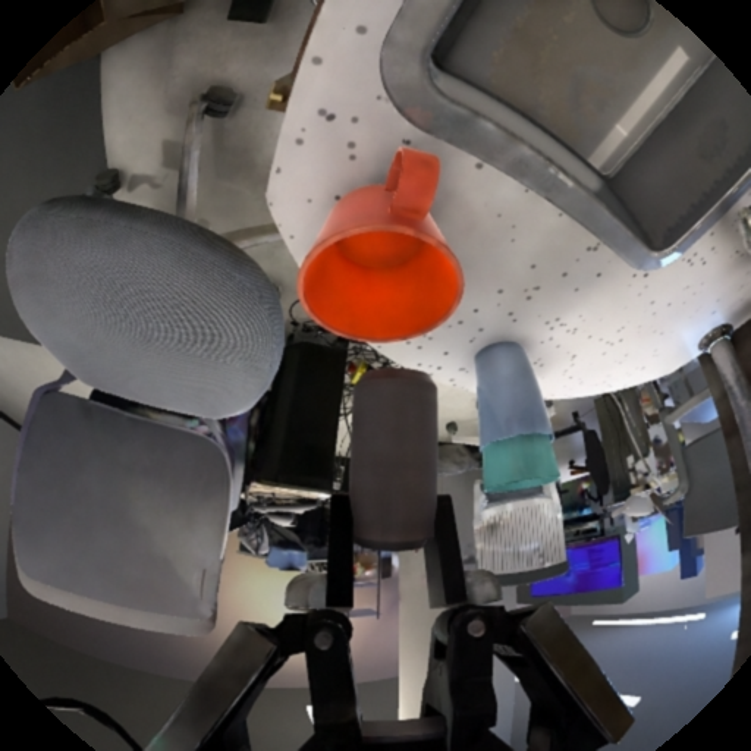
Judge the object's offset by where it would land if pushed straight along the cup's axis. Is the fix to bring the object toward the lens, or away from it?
Toward the lens, 12.7 mm.
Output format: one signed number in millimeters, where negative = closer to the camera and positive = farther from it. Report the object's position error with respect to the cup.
12.7
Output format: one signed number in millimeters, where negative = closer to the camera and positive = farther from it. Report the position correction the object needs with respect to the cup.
-12.7
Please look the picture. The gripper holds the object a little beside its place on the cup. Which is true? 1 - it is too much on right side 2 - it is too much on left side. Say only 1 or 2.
1
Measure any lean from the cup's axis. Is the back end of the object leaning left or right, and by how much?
Left, 2.5°
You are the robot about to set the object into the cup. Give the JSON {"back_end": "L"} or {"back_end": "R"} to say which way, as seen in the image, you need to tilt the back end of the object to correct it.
{"back_end": "R"}
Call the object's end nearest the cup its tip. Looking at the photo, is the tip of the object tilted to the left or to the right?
To the right.
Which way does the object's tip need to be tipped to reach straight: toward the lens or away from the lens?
Away from the lens, by 13.8°.
